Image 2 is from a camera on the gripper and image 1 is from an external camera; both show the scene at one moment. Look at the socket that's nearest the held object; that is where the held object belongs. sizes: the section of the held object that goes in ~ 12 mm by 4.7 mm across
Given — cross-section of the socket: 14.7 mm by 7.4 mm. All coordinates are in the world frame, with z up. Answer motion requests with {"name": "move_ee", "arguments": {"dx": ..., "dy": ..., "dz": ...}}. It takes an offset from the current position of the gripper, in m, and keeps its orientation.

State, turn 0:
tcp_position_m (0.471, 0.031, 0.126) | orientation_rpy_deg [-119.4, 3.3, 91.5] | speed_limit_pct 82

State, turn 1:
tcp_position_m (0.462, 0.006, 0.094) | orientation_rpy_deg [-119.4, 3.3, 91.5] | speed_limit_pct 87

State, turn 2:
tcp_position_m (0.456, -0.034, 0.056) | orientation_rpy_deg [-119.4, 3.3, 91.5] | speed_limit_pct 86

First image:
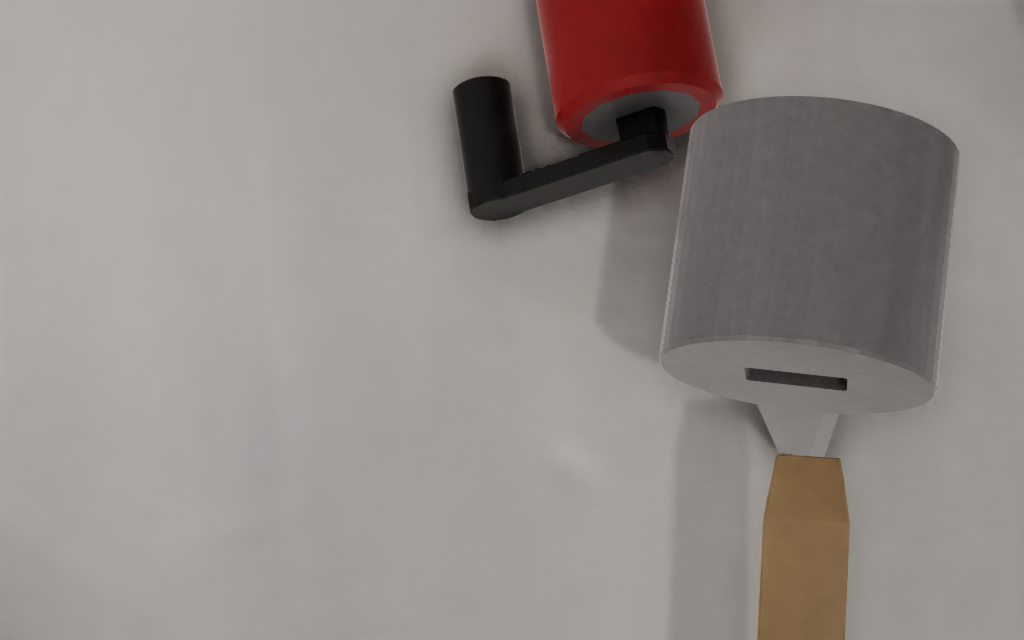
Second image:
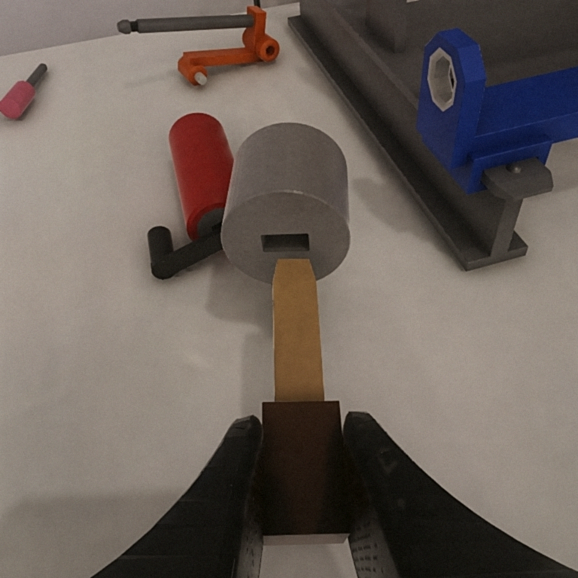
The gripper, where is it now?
(0.456, -0.034, 0.056)
